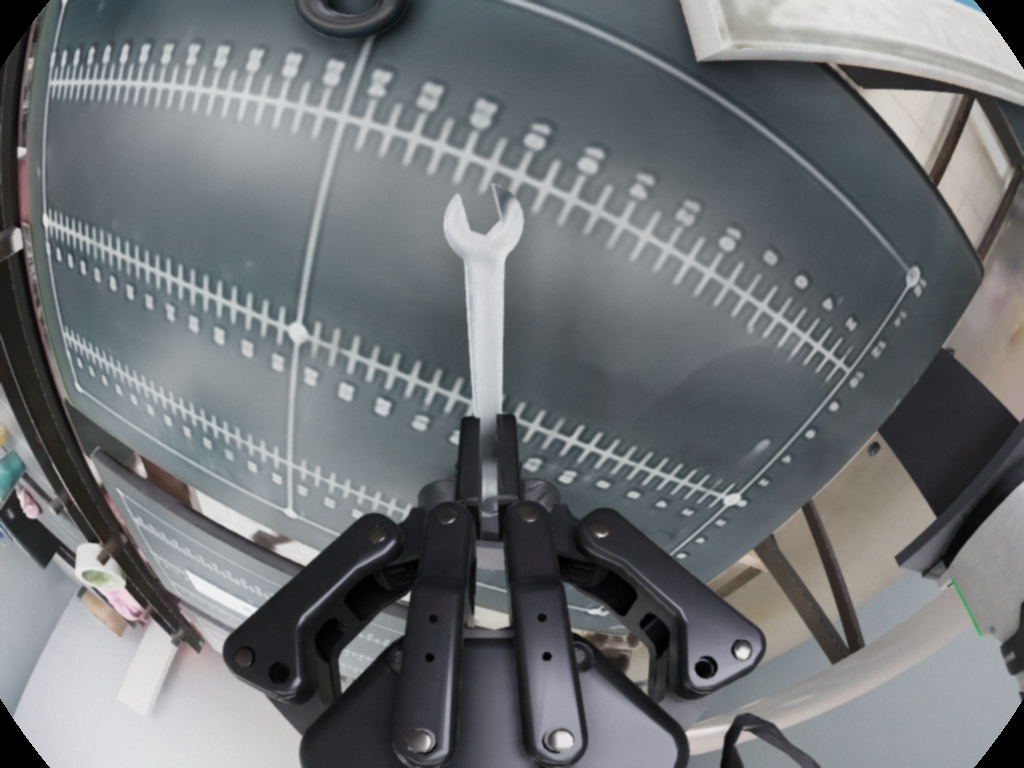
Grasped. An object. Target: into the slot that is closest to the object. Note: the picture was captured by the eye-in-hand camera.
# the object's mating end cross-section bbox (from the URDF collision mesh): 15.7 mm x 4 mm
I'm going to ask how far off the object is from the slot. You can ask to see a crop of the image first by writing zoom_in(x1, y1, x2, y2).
zoom_in(400, 390, 580, 570)
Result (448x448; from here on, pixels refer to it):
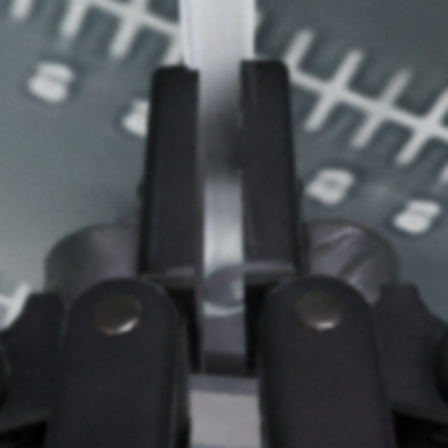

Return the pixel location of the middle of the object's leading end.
(226, 305)

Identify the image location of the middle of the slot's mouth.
(237, 365)

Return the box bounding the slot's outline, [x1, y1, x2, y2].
[190, 350, 283, 381]

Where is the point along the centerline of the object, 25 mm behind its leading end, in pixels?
(222, 209)

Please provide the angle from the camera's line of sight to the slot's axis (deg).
35

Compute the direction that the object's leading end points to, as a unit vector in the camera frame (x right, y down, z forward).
[-0.01, 0.82, 0.57]

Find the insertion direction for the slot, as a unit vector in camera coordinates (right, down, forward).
[0.00, 0.83, 0.56]

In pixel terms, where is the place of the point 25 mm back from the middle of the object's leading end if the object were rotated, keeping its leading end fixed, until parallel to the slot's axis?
(220, 206)

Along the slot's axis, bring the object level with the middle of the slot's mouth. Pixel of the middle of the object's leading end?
(230, 375)

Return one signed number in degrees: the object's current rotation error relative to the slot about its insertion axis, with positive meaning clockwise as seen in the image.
-21

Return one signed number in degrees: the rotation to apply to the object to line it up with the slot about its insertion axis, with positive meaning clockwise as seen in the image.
21

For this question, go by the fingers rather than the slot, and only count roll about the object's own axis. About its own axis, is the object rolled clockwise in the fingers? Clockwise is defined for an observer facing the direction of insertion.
No

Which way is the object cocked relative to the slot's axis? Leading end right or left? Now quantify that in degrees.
1° left

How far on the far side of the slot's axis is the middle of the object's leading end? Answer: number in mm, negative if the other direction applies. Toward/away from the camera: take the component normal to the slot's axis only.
-2.3

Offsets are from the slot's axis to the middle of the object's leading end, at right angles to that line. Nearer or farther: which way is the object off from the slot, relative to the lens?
Nearer
